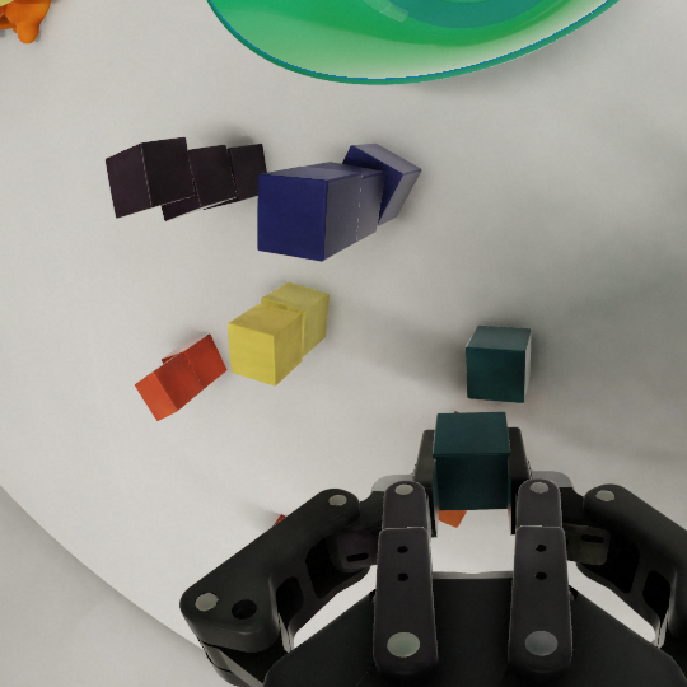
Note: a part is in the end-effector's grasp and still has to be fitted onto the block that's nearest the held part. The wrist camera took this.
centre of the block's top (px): (495, 376)
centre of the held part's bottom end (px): (472, 439)
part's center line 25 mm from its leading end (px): (472, 483)
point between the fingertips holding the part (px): (472, 451)
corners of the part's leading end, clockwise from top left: (436, 412), (505, 410), (505, 465), (441, 466)
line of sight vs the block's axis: 30°
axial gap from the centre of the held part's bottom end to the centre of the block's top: 34.2 mm
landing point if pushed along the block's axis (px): (488, 394)
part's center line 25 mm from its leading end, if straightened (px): (457, 482)
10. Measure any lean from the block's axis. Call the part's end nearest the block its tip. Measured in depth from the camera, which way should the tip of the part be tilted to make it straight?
Toward the camera
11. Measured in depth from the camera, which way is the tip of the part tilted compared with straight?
Away from the camera
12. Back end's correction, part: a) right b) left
b
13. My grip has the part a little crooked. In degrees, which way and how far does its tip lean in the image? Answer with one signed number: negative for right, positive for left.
11°
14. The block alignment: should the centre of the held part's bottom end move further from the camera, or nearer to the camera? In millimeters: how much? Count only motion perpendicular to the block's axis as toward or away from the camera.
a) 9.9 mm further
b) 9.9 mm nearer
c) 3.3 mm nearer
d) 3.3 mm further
b
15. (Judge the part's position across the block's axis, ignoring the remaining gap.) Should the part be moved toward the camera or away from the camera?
toward the camera
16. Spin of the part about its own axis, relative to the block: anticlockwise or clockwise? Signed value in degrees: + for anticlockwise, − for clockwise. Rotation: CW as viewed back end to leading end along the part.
0
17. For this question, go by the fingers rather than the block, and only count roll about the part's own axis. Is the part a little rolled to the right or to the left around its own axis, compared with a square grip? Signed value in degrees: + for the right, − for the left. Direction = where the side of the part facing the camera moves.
-1
